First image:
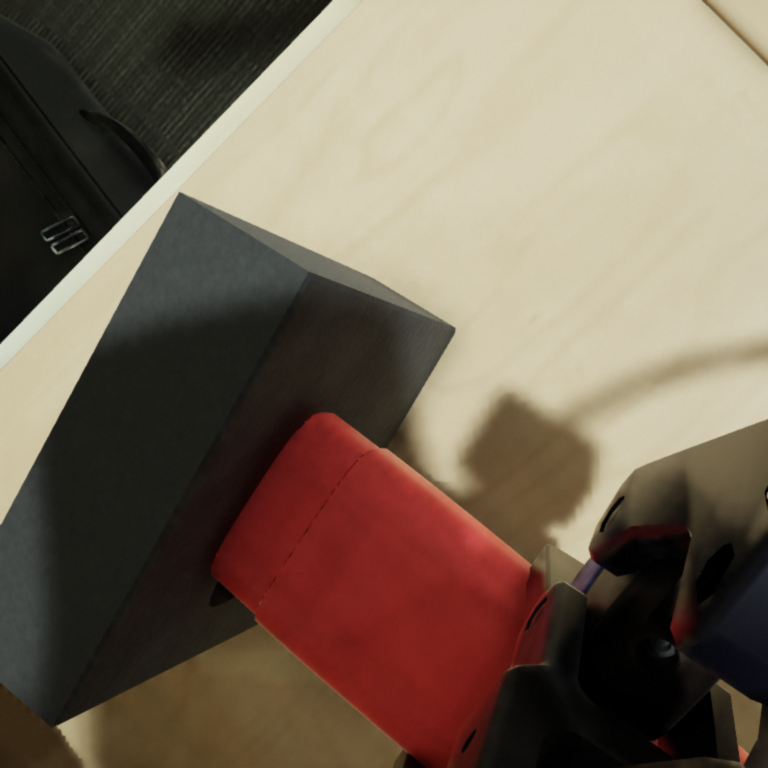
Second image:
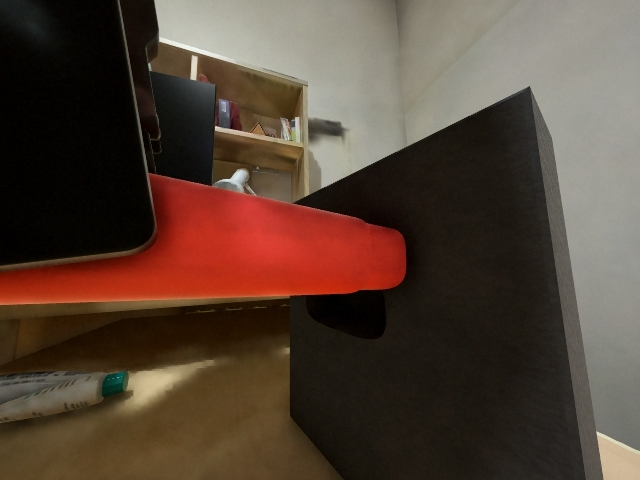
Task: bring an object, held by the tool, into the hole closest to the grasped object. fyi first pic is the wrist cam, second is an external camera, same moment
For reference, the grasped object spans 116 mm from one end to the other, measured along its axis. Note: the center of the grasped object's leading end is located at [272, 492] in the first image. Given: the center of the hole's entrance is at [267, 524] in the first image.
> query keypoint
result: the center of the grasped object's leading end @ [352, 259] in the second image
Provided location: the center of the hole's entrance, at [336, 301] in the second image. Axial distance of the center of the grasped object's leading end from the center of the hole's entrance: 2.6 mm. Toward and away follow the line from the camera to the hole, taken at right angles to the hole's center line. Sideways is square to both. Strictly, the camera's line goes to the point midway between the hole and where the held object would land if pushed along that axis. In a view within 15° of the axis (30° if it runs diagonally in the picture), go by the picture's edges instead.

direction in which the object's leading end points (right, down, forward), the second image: [0.84, 0.11, 0.54]

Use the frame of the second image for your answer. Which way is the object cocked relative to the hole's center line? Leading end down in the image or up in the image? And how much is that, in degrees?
down, 4°

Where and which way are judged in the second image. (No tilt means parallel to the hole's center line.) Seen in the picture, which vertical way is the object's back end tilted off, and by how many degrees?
Up, 4°
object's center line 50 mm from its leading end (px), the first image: [466, 656]

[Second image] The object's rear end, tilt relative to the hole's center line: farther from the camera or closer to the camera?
farther
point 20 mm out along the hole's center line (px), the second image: [289, 309]

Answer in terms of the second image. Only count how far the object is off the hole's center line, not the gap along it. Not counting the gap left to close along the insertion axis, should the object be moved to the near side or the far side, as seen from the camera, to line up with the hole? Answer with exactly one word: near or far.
far

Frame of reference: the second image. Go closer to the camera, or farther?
Farther.
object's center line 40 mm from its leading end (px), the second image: [221, 248]
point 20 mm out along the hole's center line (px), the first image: [339, 576]
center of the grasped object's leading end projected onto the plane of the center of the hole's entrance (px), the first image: [262, 485]
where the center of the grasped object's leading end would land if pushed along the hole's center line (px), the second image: [358, 259]

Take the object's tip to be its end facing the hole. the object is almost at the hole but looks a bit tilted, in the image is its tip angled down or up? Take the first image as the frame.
its tip is angled up.

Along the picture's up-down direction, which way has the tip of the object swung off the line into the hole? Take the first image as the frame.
Upward
